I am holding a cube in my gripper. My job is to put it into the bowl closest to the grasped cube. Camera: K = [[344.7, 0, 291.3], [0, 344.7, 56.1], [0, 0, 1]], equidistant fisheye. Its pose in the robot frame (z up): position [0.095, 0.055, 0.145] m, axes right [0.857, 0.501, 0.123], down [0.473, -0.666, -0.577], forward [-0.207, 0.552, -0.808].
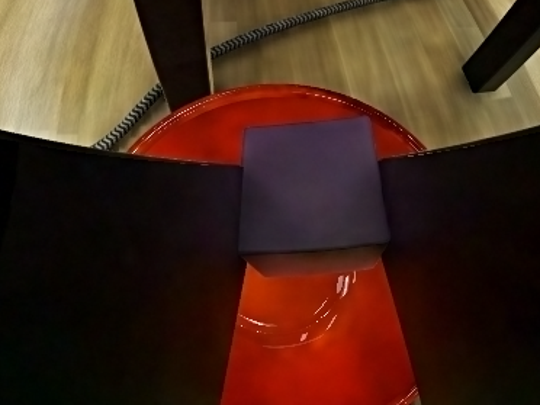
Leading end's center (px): (315, 223)
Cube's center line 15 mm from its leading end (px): (312, 200)
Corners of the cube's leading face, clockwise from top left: (263, 178), (362, 170), (375, 270), (262, 277)
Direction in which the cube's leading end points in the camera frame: [0.11, 0.71, 0.69]
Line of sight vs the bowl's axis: 7 degrees

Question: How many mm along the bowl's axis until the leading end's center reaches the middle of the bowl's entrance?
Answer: Unclear when looking along the axis: probably 0 to 11 mm. A look from the side would help.

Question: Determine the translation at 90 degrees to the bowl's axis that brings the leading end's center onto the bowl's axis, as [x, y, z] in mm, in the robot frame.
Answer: [1.0, -11.3, 0.0]

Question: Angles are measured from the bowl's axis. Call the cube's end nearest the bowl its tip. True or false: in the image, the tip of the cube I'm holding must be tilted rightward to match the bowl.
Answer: False

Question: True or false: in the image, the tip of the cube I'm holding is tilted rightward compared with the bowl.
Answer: True

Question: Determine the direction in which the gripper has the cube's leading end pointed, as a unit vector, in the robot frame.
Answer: [0.29, -0.04, -0.96]

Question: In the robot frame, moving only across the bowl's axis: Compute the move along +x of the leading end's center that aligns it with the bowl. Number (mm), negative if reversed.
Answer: +1.0

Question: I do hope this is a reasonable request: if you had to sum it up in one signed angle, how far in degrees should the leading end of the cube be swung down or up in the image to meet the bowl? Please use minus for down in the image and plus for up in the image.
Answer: +10°

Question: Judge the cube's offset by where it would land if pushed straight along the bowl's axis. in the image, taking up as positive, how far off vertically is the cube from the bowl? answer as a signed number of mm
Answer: +10.3 mm

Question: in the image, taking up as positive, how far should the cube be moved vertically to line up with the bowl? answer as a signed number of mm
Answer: -10.3 mm
